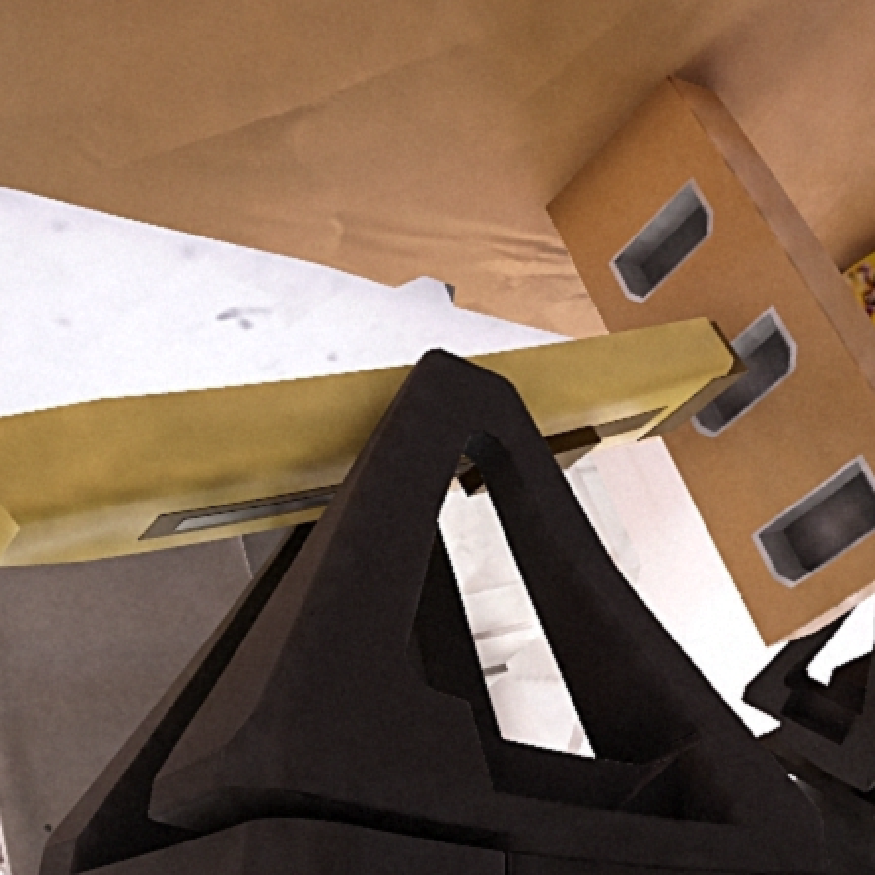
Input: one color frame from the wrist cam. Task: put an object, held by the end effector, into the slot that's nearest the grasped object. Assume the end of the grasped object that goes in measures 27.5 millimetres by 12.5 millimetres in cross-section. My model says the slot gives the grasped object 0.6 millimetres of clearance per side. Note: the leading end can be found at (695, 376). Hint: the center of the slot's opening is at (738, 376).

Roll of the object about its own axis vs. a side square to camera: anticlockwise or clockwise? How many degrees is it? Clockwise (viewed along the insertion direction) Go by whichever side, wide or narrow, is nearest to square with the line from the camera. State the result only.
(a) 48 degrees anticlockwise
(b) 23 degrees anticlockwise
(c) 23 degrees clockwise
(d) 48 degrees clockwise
b

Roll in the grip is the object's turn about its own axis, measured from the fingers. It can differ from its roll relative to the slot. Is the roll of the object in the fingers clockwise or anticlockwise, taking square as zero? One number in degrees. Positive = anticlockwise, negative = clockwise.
1

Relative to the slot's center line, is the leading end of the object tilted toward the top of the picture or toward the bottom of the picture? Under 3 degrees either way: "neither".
up

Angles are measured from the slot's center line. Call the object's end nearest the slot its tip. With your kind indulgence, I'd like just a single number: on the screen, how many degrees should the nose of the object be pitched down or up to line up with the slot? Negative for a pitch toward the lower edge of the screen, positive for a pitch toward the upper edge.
-8°

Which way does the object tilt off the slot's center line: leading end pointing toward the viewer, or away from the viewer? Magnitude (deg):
away, 7 degrees

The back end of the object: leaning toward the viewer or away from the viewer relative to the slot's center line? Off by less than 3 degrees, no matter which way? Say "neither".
toward

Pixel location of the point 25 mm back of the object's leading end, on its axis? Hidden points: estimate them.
(628, 393)

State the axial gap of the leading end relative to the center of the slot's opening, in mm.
15.1 mm

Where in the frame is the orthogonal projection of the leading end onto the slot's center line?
(697, 375)

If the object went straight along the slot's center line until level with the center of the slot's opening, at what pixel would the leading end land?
(736, 378)

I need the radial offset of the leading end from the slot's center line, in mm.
0.5 mm

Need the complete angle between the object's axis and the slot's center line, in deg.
11 degrees
